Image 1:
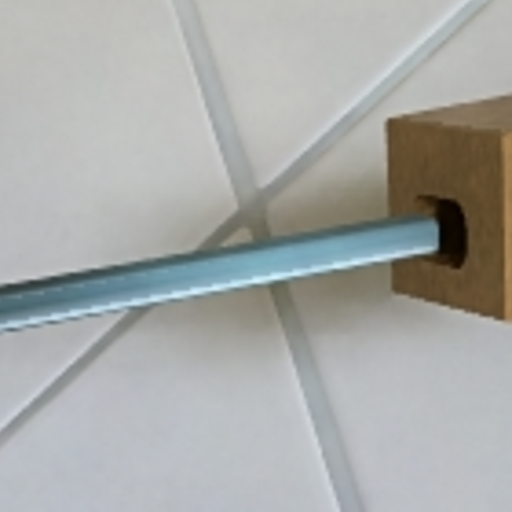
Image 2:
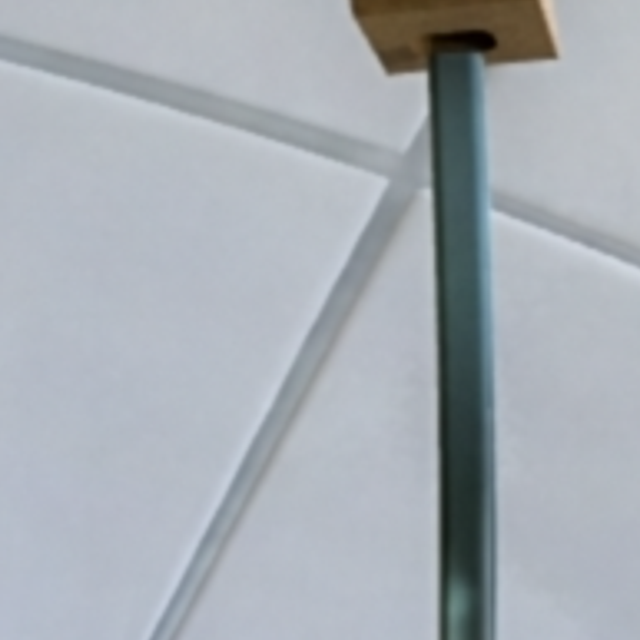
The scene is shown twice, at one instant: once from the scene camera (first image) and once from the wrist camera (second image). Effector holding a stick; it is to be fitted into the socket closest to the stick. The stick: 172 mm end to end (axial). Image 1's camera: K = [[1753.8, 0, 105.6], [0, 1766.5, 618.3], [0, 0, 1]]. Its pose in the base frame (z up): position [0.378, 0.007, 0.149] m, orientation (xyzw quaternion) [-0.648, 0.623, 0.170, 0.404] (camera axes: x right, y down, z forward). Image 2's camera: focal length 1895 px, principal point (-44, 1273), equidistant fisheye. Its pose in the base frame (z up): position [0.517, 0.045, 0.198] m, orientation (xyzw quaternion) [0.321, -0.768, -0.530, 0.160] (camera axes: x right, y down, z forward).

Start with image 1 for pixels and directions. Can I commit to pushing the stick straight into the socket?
No. Swing the stick's rear end 3 degrees toward the viewer, pivoting on its leading end. Then slide it straight in.
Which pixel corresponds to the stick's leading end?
(423, 233)
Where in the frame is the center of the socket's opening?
(439, 231)
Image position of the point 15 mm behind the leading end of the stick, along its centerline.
(244, 265)
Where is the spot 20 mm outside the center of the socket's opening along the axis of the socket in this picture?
(208, 282)
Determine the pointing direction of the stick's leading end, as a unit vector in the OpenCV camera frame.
[0.92, -0.22, 0.33]
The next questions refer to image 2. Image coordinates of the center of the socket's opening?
(453, 43)
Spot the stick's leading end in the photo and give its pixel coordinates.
(454, 58)
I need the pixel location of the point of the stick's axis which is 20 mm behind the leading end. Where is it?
(463, 289)
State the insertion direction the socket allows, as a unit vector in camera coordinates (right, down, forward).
[-0.06, -0.97, -0.24]
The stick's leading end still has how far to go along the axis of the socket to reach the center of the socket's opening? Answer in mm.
1 mm
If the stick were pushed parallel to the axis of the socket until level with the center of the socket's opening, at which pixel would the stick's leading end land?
(452, 43)
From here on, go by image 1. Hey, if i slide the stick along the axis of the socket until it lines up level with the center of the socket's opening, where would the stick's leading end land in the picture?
(438, 229)
